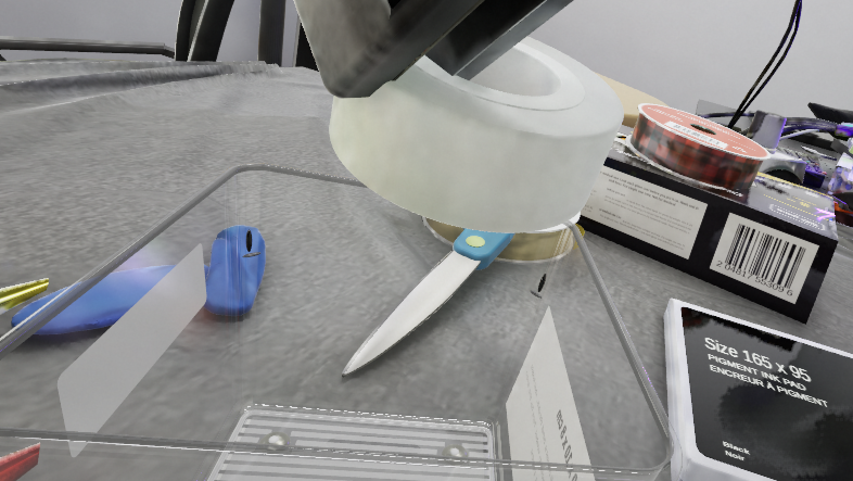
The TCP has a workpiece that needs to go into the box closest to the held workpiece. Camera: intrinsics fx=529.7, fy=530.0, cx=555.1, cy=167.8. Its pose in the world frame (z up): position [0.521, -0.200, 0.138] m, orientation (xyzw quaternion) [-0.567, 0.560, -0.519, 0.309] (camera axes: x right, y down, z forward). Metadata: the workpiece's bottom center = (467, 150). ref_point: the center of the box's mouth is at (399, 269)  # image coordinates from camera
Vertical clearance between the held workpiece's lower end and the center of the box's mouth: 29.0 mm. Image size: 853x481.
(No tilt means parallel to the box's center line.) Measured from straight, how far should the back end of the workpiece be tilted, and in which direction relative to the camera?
13°, away from the camera
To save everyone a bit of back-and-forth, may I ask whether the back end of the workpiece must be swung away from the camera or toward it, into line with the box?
Away
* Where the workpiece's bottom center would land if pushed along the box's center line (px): (441, 274)
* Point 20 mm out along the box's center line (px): (415, 183)
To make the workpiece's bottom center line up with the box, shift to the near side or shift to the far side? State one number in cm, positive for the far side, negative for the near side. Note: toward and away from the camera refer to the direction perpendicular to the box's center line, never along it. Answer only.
-0.06
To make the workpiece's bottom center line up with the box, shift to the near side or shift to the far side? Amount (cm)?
Near side, 0.06 cm
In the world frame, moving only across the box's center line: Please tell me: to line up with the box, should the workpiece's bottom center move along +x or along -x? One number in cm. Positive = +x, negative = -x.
-0.04
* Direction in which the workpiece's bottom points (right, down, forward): [-0.33, 0.83, 0.46]
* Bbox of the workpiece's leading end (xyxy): [329, 89, 588, 234]
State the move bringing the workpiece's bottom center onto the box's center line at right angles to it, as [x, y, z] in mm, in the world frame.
[-0.4, 9.0, 0.0]
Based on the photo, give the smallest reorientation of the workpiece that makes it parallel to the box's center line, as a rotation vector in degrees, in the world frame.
[-3, 13, 0]
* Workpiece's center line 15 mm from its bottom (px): (487, 84)
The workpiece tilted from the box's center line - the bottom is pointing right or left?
Left
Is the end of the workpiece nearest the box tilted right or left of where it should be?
left
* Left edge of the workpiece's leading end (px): (332, 115)
